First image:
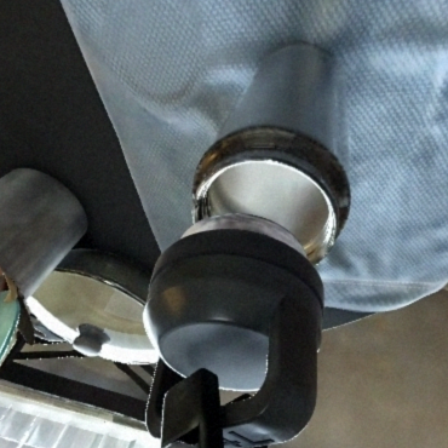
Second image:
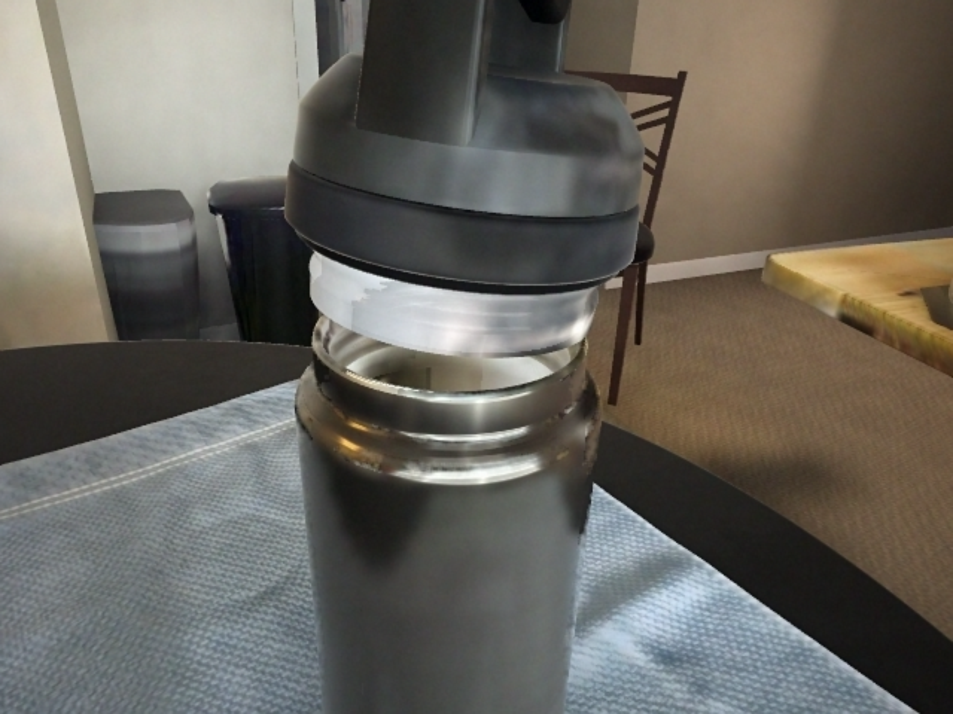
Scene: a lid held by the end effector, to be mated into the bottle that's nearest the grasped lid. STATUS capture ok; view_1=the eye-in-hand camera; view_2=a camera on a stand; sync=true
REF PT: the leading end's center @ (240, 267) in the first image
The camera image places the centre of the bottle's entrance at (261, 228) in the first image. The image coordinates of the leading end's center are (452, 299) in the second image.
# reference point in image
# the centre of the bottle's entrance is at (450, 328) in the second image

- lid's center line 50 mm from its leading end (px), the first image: (227, 356)
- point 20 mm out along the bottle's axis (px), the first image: (254, 255)
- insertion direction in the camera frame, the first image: [0.21, -0.71, 0.67]
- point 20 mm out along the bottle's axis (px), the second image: (452, 257)
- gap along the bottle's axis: 15.0 mm
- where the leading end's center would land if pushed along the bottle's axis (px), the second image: (451, 355)
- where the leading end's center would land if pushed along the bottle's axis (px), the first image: (246, 248)

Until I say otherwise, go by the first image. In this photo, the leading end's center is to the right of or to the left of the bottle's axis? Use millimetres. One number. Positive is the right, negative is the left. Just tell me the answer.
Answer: -4.8

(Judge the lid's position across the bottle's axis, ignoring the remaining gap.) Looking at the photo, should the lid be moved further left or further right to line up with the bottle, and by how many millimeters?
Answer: Further right, 4.8 mm

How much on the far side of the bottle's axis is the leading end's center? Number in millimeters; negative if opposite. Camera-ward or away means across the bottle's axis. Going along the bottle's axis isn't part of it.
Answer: 15.9

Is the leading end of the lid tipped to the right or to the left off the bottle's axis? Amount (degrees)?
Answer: left, 5°

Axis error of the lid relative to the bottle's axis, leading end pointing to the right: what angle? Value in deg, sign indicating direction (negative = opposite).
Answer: -5

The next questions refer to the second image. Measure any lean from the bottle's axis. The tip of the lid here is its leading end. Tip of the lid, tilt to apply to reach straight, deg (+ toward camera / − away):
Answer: -2°

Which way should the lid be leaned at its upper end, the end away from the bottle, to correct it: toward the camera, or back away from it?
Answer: Toward the camera
